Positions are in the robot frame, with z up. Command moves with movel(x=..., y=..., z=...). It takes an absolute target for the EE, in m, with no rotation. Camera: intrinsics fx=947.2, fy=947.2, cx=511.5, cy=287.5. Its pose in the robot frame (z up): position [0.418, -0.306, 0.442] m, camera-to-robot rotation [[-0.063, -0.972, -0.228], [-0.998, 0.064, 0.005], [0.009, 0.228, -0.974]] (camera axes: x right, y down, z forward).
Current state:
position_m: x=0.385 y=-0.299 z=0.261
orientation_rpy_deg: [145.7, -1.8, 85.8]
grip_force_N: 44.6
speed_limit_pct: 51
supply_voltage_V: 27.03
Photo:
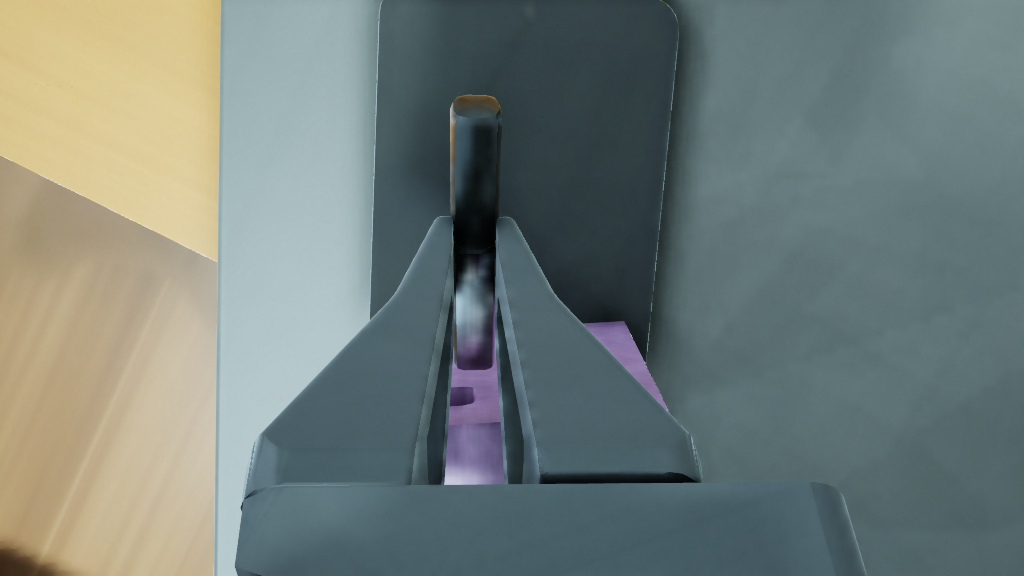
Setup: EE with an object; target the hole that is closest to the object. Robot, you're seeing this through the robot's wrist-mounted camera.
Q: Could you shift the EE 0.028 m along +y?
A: movel(x=0.385, y=-0.271, z=0.261)
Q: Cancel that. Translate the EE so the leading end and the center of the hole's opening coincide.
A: movel(x=0.377, y=-0.293, z=0.262)
